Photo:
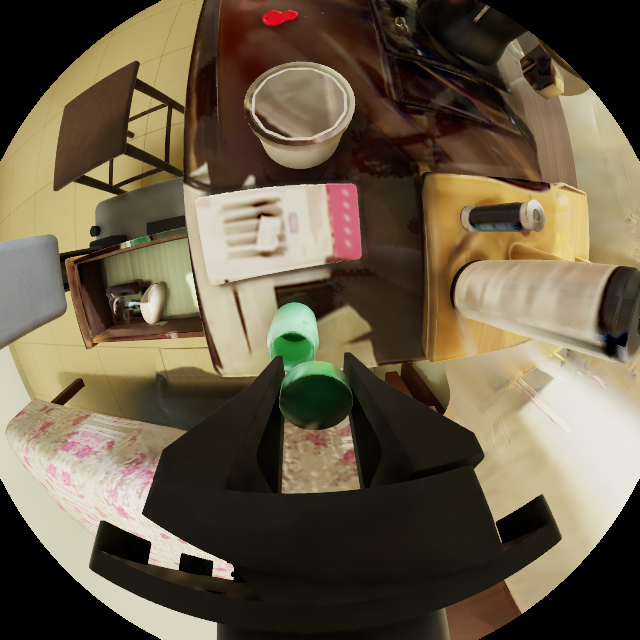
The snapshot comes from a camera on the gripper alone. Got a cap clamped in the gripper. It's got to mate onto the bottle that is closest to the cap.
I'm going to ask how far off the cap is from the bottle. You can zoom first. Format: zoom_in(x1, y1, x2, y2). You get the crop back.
zoom_in(250, 310, 410, 470)
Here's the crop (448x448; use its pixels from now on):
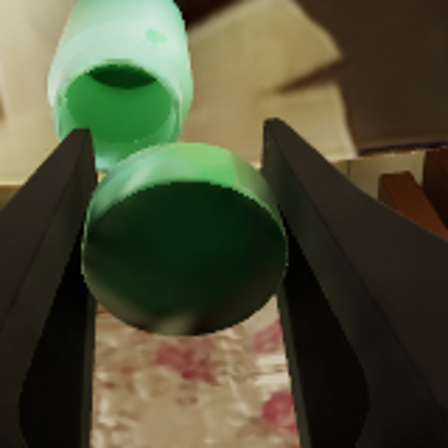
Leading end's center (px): [182, 222]
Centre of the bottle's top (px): [117, 119]
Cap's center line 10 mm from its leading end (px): [185, 263]
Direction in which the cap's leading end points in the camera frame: [-0.06, -0.34, 0.94]
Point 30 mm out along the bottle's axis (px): [108, 210]
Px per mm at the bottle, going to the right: 5.3
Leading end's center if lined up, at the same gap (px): [109, 202]
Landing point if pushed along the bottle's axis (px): [176, 138]
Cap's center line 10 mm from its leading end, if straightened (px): [185, 262]
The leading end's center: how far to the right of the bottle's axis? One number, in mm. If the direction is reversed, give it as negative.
11
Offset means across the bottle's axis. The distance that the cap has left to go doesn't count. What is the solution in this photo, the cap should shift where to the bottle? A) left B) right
A
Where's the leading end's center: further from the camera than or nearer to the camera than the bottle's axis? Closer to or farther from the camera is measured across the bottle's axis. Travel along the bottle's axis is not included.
Further
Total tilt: 1°
